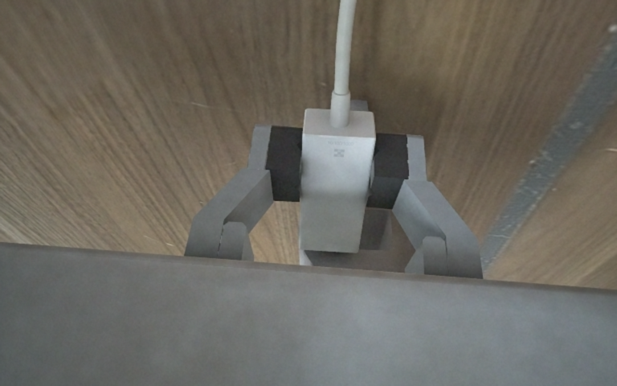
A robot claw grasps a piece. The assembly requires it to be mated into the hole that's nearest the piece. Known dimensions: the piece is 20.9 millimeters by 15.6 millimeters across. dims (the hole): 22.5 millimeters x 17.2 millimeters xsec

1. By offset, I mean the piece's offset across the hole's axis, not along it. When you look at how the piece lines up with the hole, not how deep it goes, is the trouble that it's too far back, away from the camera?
No
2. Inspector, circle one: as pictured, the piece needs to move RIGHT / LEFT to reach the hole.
Right
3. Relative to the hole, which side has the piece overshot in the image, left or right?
Left
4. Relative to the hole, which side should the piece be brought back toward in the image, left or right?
Right
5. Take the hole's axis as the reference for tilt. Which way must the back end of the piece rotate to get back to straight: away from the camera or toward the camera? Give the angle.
Toward the camera, 13°
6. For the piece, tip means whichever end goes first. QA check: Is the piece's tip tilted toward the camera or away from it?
The tip is tilted 13° toward the camera.
